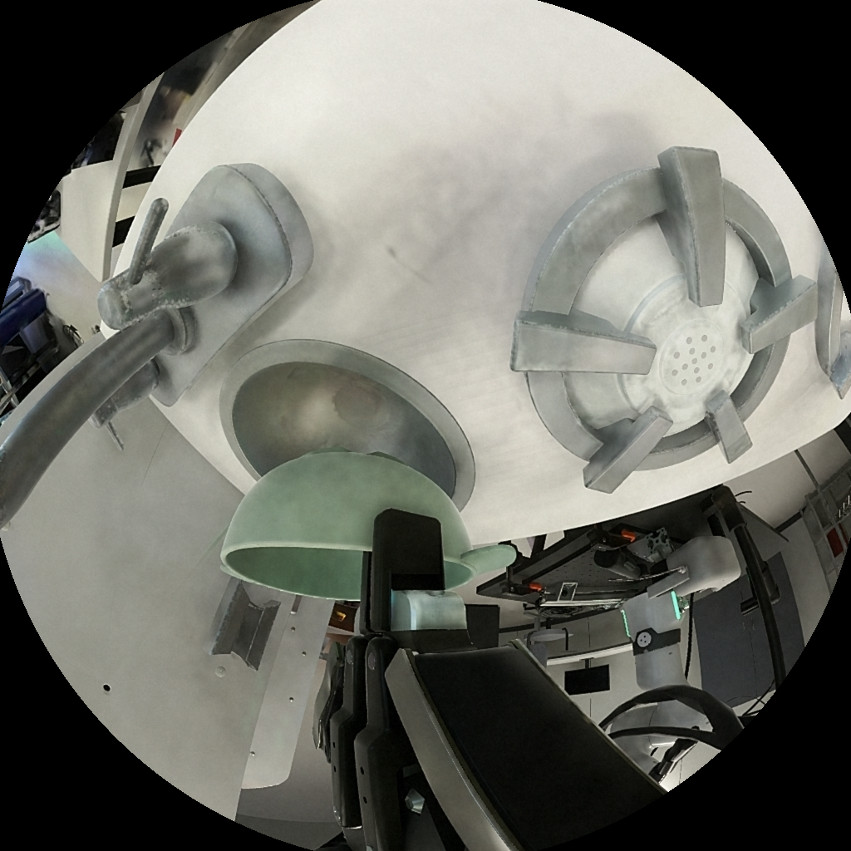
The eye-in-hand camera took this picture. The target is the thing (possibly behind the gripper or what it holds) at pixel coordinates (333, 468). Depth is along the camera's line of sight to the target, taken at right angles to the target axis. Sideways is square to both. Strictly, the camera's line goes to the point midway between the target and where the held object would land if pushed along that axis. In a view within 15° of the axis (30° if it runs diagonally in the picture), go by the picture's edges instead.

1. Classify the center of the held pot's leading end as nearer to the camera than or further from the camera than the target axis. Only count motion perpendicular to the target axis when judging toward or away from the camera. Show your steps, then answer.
Leading end at (353, 485), target at (333, 468)
Gap along the axis ≈ 10.6 mm
Pushed straight in, it lands at (358, 470)
Its miss has a component of 8.0 px nearer to the camera
Scale that way ≈ 0.96 px/mm
Offset = 8.0 / 0.96 = 8.3 mm
=> nearer

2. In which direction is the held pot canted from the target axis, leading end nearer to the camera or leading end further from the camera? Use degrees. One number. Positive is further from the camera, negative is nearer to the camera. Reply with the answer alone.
-1
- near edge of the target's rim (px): (367, 378)
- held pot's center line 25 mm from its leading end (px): (350, 527)
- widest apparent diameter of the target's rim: 237 px
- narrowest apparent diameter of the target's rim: 146 px
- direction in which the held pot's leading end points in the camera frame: [-0.07, -0.75, 0.65]
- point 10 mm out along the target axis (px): (327, 481)
